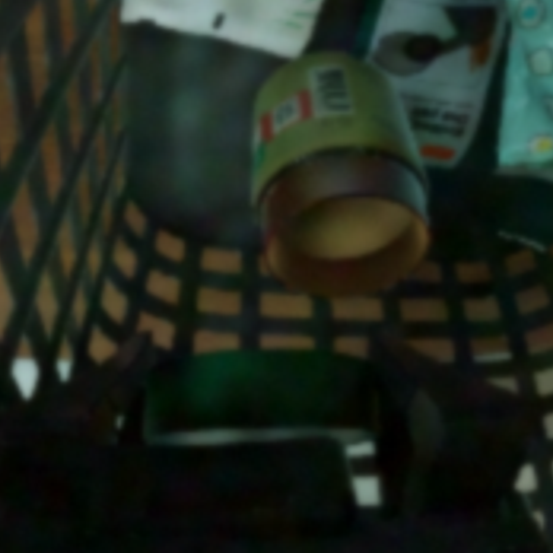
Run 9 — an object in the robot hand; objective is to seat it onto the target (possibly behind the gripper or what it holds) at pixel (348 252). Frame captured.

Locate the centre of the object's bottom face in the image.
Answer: [260, 377]
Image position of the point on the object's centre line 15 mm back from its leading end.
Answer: [261, 427]
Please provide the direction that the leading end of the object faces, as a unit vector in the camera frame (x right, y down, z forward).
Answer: [-0.01, -0.85, 0.53]
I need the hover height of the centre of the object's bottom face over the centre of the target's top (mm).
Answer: 49.4 mm
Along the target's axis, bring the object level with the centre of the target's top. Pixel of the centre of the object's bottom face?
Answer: [258, 247]
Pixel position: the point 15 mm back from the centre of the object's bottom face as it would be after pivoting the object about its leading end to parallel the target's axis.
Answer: [261, 423]
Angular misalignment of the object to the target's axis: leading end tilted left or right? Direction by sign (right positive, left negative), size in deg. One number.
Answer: 1
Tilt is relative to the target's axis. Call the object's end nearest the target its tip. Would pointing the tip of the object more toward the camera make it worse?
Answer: Yes
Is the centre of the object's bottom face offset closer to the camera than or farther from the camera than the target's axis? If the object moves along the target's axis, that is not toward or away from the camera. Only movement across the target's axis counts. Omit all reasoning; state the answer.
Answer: closer
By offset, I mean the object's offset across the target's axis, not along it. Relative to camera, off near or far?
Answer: Near
